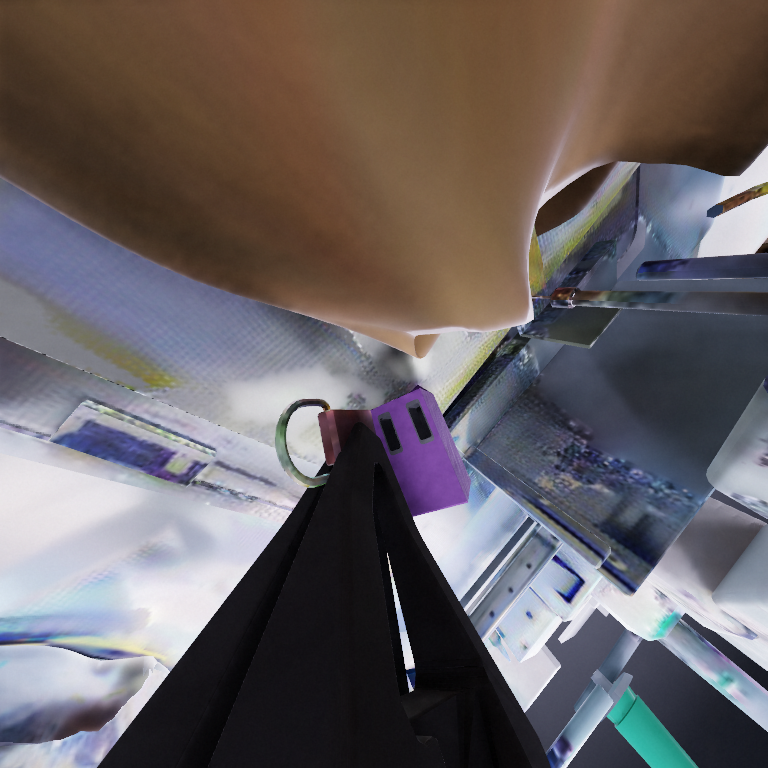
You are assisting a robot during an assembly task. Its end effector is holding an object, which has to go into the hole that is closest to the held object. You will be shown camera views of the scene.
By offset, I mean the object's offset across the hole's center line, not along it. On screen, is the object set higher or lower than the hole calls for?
higher

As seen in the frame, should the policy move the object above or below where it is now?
Below

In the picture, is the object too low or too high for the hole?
It's too high in the picture.

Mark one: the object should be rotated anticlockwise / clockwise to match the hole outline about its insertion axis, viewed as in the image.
anticlockwise

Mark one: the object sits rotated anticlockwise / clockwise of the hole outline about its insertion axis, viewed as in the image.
clockwise

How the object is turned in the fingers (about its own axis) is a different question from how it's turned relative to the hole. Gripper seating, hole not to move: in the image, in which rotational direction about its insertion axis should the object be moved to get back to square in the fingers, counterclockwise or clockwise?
Counterclockwise

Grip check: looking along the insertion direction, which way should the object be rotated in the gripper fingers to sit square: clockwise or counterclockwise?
Counterclockwise

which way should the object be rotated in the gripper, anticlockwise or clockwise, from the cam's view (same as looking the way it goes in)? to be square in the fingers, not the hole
anticlockwise
